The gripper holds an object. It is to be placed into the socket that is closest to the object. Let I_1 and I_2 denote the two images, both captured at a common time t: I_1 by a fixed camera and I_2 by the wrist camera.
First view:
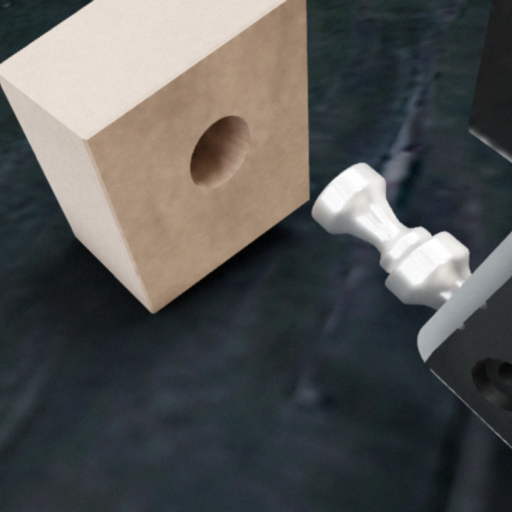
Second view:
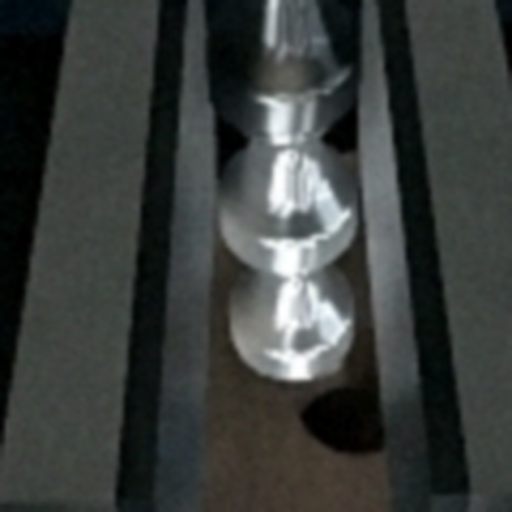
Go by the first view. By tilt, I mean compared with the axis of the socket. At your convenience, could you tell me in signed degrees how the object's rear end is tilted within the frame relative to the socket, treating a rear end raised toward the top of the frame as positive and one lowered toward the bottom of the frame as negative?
-10°
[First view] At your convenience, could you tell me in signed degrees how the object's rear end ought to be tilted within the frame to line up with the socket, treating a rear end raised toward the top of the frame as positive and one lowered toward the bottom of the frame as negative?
+10°
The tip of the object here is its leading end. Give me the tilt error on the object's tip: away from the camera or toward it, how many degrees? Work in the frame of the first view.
Toward the camera, 10°
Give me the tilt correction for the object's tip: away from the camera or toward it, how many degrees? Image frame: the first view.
Away from the camera, 10°
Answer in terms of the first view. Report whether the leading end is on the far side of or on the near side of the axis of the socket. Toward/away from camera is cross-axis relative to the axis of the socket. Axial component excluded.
Far side
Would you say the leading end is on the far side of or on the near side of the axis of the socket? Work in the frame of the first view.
Far side
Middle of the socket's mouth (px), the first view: (220, 153)
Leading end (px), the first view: (338, 190)
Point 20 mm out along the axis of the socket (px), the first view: (300, 203)
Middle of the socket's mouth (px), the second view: (356, 389)
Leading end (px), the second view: (292, 328)
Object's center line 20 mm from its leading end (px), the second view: (287, 190)
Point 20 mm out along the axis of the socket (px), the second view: (365, 330)
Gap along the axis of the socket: 21.4 mm
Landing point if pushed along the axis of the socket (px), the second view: (293, 391)
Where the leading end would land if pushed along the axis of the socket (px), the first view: (249, 139)
